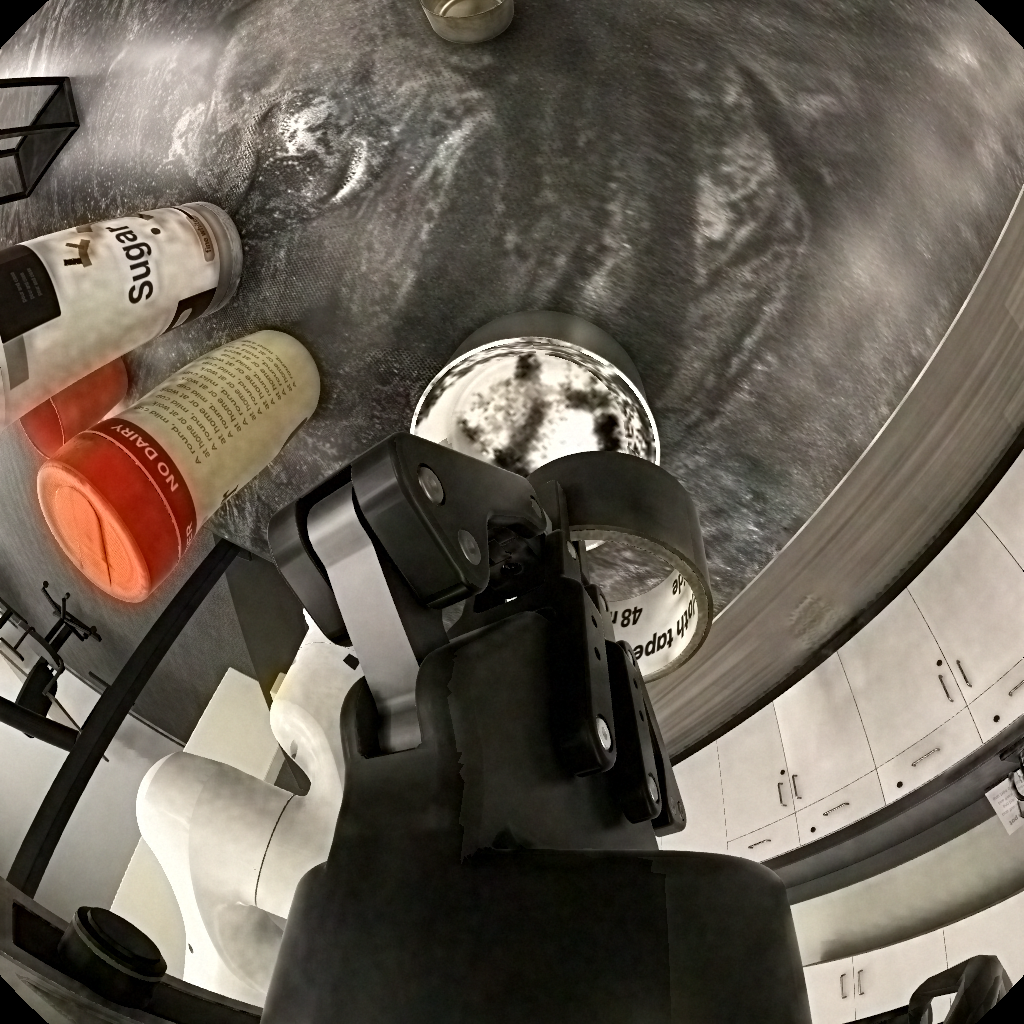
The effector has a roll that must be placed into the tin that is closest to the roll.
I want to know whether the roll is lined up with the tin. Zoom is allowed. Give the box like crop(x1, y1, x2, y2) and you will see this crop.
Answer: crop(330, 90, 960, 720)
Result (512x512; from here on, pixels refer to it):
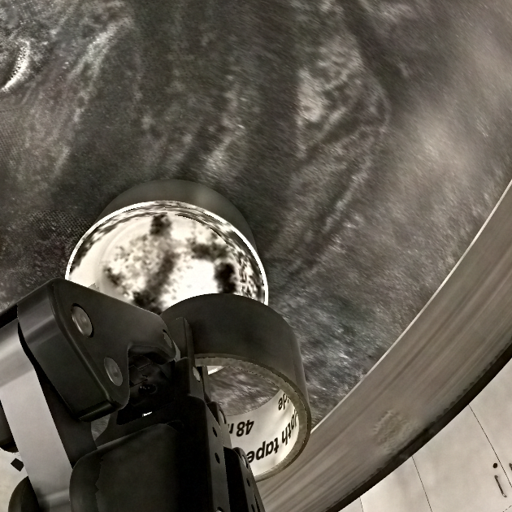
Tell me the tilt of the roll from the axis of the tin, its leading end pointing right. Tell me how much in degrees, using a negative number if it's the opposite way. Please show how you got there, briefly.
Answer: Leading end at [220, 365]
20 mm back along its center line: [218, 389]
If it were straight, that would be at [221, 390]
The difference has a component of 2.6 px left
At about 1.98 px/mm, that's 2.6 / 1.98 = 1.3 mm
Its rear end leans asin(1.3 / 20) = 4° that way, so its leading end points right
Answer: 4
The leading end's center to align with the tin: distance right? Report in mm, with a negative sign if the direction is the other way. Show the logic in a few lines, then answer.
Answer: Leading end at [220, 365], tin at [164, 302]
Gap along the axis ≈ 27.0 mm
Pushed straight in, it lands at [219, 336]
Its miss has a component of 56.9 px right
Scale that way ≈ 1.72 px/mm
Offset = 56.9 / 1.72 = 33.1 mm
Answer: -33.1
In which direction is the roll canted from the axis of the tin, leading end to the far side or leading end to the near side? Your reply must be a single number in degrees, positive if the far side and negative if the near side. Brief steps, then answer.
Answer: If it were straight, the roll would be seen about 39° from end-on
It's seen about 38° from end-on
Its rear end leans 39 - 38 = 1° to the near side, so its leading end points to the far side
Answer: 1
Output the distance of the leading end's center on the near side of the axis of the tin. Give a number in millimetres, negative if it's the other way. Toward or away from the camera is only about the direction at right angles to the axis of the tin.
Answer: -21.3
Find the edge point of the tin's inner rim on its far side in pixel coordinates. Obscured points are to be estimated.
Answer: [163, 378]
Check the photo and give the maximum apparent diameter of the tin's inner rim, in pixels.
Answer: 197 px
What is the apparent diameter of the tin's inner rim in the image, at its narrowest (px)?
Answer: 172 px
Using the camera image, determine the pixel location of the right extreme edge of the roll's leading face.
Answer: [299, 373]
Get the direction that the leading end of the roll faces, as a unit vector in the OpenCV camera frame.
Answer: [0.19, -0.57, 0.80]
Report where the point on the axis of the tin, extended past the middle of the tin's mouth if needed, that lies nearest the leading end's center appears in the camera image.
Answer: [159, 328]
